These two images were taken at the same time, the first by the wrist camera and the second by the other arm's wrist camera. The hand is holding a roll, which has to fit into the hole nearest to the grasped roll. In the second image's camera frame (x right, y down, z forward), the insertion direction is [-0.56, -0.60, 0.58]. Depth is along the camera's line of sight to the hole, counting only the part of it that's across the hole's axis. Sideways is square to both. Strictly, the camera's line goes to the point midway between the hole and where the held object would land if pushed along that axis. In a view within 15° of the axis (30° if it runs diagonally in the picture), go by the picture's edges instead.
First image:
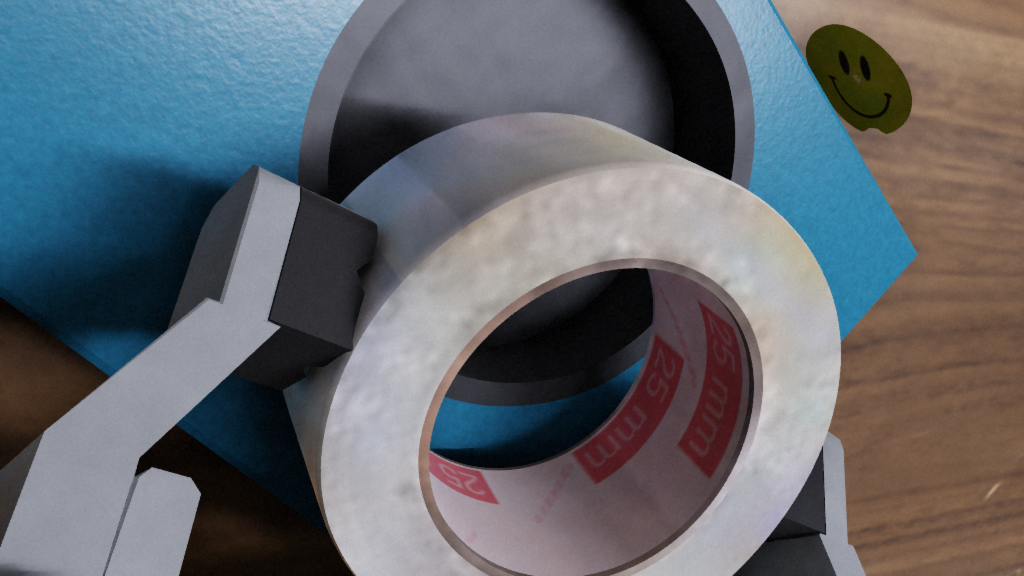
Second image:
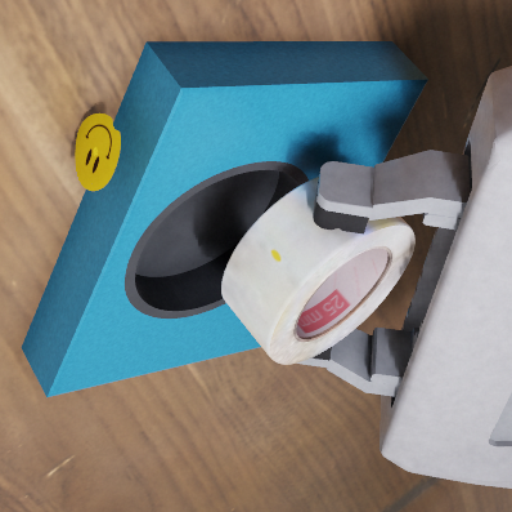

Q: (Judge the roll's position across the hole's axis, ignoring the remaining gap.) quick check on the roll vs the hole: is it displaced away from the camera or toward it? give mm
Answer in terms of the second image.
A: away from the camera, 10.0 mm
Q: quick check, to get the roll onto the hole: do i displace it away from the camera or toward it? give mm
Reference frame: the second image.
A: toward the camera, 10.0 mm
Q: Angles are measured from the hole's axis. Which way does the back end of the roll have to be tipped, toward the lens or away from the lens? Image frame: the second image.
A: Toward the lens
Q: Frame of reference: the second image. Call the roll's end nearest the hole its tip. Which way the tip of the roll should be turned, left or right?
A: It should be turned to the right.
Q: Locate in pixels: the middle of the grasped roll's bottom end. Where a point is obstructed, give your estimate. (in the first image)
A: (517, 334)
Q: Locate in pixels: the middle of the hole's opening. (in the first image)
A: (551, 171)
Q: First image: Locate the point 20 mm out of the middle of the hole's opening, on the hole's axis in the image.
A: (621, 197)
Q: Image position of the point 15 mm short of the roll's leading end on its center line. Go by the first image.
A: (557, 381)
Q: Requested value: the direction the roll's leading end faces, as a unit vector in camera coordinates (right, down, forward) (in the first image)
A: [-0.34, -0.36, 0.87]
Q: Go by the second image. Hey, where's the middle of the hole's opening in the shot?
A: (221, 243)
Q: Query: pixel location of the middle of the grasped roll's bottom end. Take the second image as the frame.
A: (294, 240)
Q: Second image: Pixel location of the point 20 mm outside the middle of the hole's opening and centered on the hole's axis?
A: (249, 283)
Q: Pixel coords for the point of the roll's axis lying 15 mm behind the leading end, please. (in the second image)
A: (319, 269)
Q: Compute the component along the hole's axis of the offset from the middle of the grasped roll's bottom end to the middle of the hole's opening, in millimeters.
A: 11.2
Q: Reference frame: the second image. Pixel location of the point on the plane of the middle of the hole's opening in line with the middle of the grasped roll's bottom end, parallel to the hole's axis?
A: (278, 219)
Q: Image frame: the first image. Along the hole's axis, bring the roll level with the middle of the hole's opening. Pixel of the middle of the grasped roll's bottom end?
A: (485, 311)
